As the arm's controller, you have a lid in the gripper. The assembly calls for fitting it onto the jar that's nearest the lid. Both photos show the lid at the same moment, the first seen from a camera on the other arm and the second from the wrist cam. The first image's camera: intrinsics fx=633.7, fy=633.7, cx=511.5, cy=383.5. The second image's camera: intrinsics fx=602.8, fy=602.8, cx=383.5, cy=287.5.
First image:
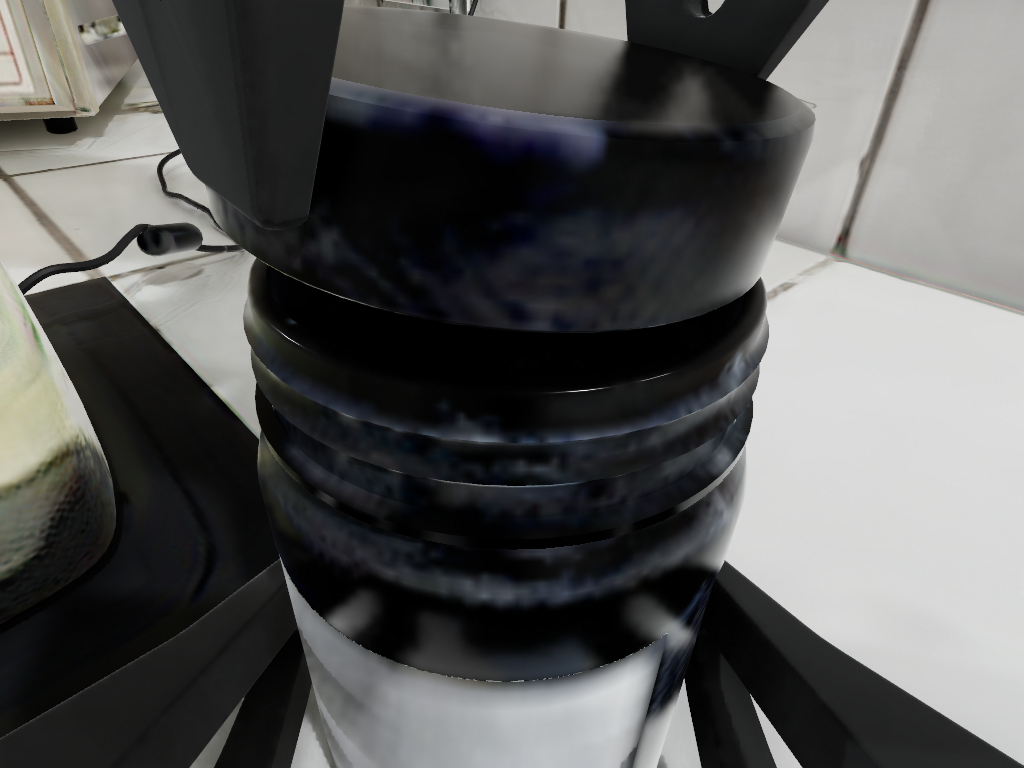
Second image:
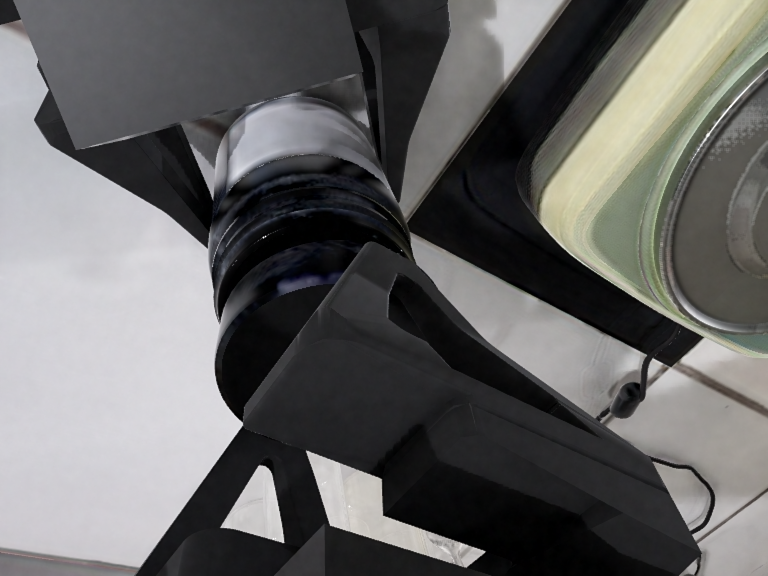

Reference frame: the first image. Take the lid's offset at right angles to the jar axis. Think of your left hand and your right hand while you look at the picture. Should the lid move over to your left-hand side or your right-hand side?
It should move over to the right-hand side.
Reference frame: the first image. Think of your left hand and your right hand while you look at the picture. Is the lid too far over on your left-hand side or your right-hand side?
It's too far over on the left-hand side.
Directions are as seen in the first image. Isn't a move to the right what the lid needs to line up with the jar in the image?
Yes
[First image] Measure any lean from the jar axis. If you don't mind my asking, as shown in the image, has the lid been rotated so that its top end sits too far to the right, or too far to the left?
Its top end sits 6° too far to the right.
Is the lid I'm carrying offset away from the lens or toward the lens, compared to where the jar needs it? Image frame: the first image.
It's offset away from the lens.
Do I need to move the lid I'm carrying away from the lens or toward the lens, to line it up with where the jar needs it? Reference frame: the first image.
I need to move it toward the lens.
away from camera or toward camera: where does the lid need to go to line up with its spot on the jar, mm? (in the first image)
toward camera, 8.4 mm
